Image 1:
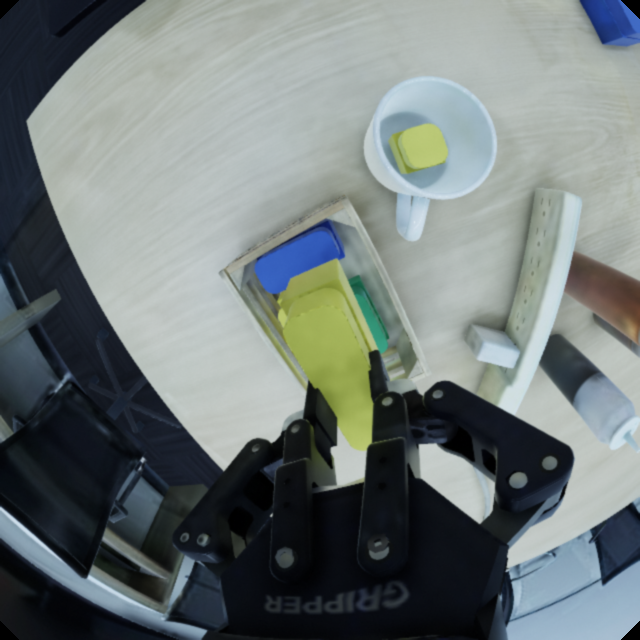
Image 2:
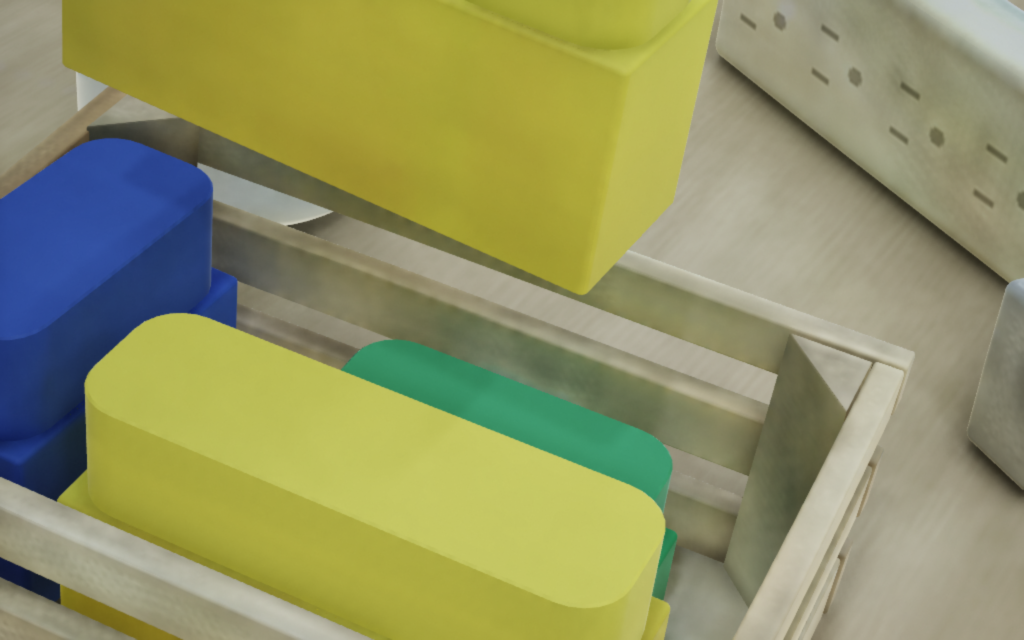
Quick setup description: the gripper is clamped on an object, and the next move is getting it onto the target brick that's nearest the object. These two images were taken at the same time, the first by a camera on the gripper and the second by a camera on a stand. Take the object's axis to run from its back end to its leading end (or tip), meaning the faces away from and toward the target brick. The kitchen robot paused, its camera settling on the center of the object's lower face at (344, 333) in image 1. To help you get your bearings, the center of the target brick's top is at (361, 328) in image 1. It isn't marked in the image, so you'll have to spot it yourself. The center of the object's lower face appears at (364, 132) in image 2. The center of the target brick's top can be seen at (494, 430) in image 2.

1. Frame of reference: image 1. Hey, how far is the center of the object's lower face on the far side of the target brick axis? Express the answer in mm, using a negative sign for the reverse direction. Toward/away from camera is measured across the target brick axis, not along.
-24.2

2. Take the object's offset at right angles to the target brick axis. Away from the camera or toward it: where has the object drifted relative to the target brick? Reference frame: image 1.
Toward it

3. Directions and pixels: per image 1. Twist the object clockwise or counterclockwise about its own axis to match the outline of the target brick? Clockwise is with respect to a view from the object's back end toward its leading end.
counterclockwise

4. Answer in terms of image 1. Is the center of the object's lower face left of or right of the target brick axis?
left

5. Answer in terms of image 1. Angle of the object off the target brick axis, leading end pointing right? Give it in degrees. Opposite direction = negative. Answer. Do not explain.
-1.1

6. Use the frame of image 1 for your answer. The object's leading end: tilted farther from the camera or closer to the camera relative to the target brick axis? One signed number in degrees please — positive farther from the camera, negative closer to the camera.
-1.4

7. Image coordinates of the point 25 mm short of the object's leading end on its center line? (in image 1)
(346, 354)

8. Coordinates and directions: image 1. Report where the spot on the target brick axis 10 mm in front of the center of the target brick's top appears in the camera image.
(362, 334)

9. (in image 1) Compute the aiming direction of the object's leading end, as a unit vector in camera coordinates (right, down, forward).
[0.04, -0.44, 0.90]

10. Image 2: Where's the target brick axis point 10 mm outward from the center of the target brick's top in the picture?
(500, 384)

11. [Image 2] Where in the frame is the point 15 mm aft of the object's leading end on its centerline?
(372, 49)

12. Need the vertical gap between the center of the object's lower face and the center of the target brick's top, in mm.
51.6

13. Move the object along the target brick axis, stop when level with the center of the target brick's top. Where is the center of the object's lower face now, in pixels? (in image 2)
(346, 384)

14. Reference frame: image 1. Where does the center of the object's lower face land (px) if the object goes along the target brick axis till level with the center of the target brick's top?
(343, 303)
